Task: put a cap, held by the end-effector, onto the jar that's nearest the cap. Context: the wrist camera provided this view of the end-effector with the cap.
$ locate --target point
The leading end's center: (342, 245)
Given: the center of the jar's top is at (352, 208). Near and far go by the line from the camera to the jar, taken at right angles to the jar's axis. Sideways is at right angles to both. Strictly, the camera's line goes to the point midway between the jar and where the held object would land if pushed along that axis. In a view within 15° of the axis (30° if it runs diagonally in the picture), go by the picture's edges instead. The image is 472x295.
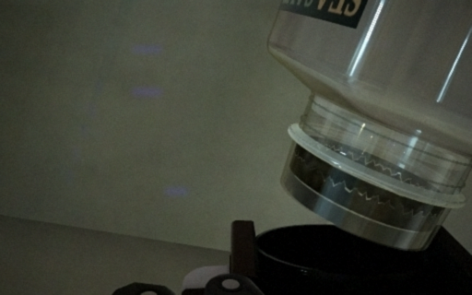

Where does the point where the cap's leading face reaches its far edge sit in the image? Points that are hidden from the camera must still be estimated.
(352, 225)
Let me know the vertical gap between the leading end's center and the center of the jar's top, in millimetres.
10.0
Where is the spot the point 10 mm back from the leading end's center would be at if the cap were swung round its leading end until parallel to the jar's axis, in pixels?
(329, 273)
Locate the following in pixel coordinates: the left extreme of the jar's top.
(281, 175)
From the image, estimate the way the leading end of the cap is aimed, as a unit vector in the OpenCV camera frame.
[0.03, -1.00, -0.09]
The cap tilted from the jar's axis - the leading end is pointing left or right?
left
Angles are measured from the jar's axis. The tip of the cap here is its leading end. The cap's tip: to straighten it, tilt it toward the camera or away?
Toward, by 3°.
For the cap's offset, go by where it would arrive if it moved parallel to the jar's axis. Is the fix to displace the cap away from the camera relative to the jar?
Yes
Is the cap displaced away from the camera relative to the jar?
No
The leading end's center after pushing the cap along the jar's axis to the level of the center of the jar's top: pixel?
(355, 216)
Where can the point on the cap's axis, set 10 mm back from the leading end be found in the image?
(340, 277)
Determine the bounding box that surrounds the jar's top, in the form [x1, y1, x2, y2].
[280, 173, 428, 251]
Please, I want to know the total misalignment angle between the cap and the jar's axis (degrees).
21
